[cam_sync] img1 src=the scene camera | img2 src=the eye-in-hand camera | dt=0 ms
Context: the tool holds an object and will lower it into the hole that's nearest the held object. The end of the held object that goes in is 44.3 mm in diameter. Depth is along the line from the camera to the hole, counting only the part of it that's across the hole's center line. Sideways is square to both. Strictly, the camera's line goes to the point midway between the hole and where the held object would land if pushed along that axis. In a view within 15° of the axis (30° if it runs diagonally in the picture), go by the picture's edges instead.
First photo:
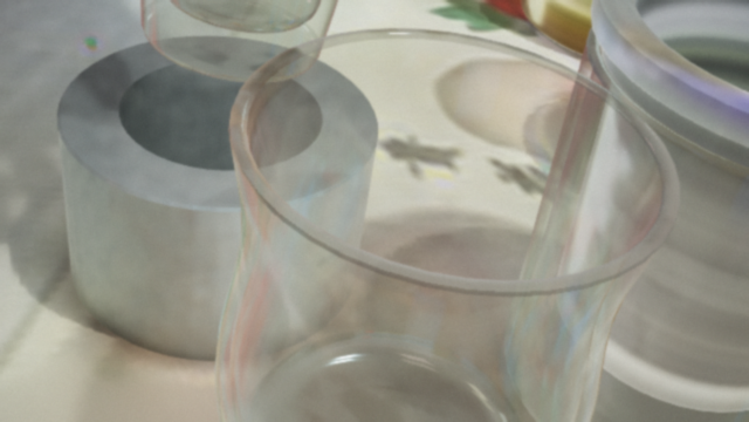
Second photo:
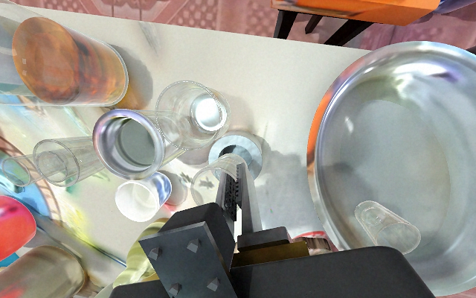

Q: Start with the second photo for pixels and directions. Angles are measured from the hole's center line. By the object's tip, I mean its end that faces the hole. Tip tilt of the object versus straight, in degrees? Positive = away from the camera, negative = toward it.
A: -4°

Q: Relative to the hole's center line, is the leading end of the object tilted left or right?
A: right

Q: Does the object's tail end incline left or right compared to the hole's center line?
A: left

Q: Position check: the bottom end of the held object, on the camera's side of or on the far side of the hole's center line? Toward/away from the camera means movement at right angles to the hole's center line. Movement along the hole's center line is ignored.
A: far side
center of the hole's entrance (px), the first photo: [222, 110]
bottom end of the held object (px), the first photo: [231, 39]
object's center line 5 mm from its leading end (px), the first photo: [235, 18]
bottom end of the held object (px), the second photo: [232, 168]
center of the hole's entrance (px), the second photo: [234, 161]
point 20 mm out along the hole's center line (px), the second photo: [232, 167]
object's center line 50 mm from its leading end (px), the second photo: [218, 189]
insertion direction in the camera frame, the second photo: [0.11, -0.25, 0.96]
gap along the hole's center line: 17 mm
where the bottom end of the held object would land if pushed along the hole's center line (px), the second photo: [234, 163]
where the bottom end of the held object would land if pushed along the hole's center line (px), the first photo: [228, 106]

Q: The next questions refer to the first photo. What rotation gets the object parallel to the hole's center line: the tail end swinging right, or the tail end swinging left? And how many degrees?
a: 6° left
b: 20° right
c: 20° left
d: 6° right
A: a

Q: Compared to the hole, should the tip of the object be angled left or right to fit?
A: Right.

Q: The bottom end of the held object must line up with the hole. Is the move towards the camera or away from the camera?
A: towards

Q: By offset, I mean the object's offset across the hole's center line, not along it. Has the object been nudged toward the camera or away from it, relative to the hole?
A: Away from it
